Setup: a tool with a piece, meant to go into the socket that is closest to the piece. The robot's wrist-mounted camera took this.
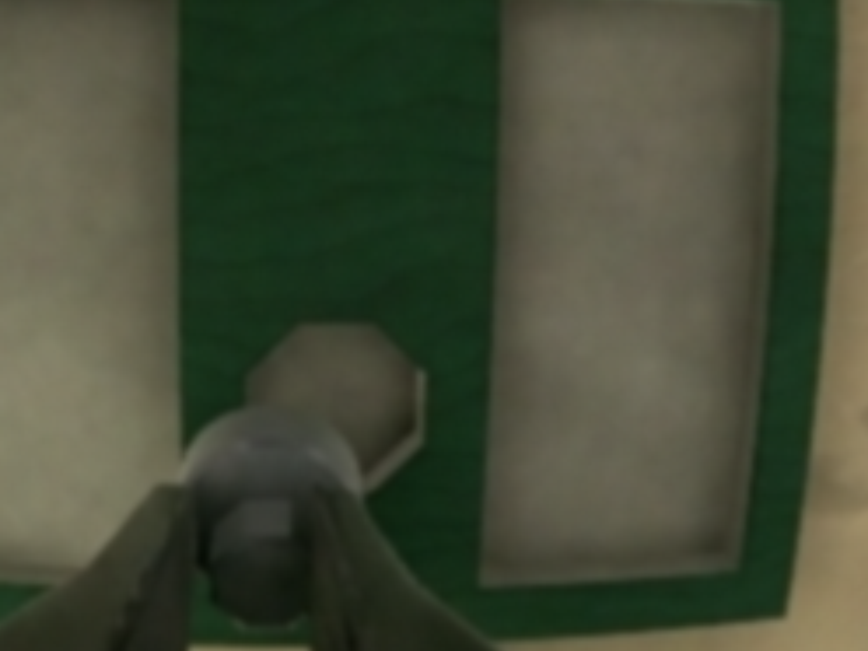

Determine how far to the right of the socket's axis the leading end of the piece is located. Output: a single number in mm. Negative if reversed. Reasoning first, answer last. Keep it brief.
Leading end at (270, 483), socket at (336, 412)
Gap along the axis ≈ 21.2 mm
Pushed straight in, it lands at (270, 437)
Its miss has a component of 66.8 px to the left
Scale that way ≈ 6.13 px/mm
Offset = 66.8 / 6.13 = 10.9 mm
So: -10.9

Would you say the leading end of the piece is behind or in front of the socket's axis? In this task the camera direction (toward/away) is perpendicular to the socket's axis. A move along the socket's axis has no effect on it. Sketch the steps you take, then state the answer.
Leading end at (270, 483), socket at (336, 412)
Gap along the axis ≈ 21.2 mm
Pushed straight in, it lands at (270, 437)
Its miss has a component of 20.3 px away from the viewer
Scale that way ≈ 5.8 px/mm
Offset = 20.3 / 5.8 = 3.5 mm
So: behind

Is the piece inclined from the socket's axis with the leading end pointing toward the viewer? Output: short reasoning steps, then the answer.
If it were straight, the piece would be seen about 21° from end-on
It's seen about 28° from end-on
Its rear end leans 28 - 21 = 7° away from the viewer, so its leading end points toward the viewer
So: yes
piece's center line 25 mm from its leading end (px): (266, 575)
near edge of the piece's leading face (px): (262, 402)
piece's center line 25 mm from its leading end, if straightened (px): (269, 553)
